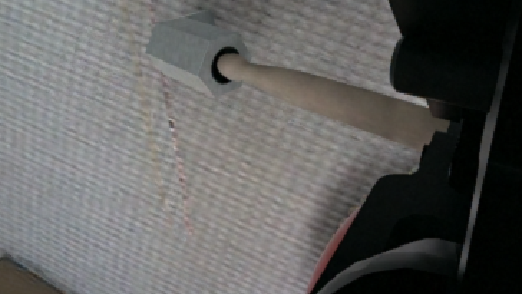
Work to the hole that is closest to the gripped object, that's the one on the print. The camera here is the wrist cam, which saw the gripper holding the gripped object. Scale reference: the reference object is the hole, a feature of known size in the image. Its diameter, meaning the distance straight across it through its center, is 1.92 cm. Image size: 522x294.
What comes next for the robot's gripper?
Move the gripped object 5.5 mm farther from the camera. Then slide it straight in.
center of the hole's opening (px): x=226, y=65
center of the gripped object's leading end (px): x=220, y=62
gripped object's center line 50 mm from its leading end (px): x=294, y=86
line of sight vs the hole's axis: 42.7°
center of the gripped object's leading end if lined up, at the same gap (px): x=227, y=65
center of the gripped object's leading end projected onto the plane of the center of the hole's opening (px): x=219, y=61
